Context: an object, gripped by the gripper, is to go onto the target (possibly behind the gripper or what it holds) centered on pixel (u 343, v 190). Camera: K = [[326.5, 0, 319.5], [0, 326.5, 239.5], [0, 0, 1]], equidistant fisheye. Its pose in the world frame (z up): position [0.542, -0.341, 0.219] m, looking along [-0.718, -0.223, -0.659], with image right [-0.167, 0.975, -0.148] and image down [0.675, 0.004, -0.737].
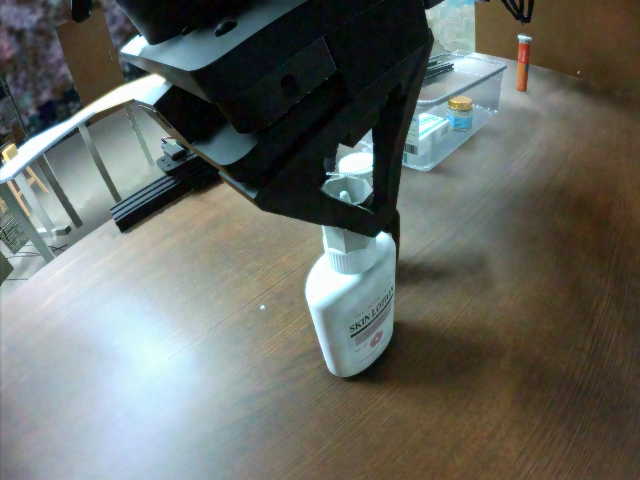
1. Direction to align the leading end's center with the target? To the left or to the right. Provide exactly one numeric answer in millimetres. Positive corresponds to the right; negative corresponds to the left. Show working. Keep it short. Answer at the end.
Leading end at (339, 155), target at (343, 190)
Gap along the axis ≈ 17.7 mm
Pushed straight on, it lands at (344, 191)
Its miss has a component of 0.7 px to the right
Scale that way ≈ 2.27 px/mm
Offset = 0.7 / 2.27 = 0.3 mm
Final answer: -0.3
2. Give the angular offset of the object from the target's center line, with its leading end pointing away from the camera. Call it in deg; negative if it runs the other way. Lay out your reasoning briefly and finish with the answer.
If it were straight, the object would be seen about 63° from end-on
It's seen about 62° from end-on
Its top leans 63 - 62 = 1° nearer to the camera, so its leading end points further from the camera
Final answer: 1
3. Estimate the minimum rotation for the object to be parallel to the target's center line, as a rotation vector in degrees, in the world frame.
[5, 0, 0]
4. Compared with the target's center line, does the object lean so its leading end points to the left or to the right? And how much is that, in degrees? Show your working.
Leading end at (339, 155)
10 mm back along its center line: (338, 133)
If it were straight, that would be at (336, 133)
The difference has a component of 2.0 px to the right
At about 2.54 px/mm, that's 2.0 / 2.54 = 0.8 mm
Its top leans asin(0.8 / 10) = 5° that way, so its leading end points to the left
Final answer: Left, 5 deg
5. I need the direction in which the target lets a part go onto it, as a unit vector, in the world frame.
[0.00, 0.00, -1.00]
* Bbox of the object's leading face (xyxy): [302, 139, 377, 175]
